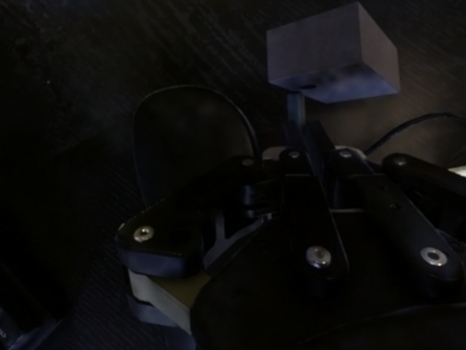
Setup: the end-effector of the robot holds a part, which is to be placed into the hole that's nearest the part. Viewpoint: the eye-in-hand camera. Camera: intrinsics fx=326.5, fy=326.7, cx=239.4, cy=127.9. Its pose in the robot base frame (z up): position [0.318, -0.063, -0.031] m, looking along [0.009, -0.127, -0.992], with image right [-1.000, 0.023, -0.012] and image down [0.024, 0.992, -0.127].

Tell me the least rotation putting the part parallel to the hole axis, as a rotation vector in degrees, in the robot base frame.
[1, 0, -1]

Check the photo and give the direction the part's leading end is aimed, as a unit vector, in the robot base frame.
[0.01, -1.00, 0.02]

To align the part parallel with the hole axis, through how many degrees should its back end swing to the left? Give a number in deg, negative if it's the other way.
0.4

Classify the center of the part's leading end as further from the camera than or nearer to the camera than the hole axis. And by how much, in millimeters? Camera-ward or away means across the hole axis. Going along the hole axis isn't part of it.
Unclear from this view: somewhere between 7.0 mm nearer and 3.0 mm further. A closer look or another angle would help.

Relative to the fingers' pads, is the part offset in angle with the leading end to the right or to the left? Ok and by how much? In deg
Left, 1.3°
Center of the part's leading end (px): (295, 91)
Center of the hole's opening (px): (307, 87)
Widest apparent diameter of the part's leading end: 15 px
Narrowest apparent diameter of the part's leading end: 3 px
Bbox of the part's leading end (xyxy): [287, 90, 303, 93]
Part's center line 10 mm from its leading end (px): (296, 109)
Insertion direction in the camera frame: [-0.02, -0.99, 0.13]
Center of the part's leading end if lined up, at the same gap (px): (308, 92)
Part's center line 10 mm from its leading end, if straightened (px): (296, 109)
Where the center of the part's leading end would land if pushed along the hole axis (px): (295, 86)
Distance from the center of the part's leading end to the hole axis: 7.7 mm
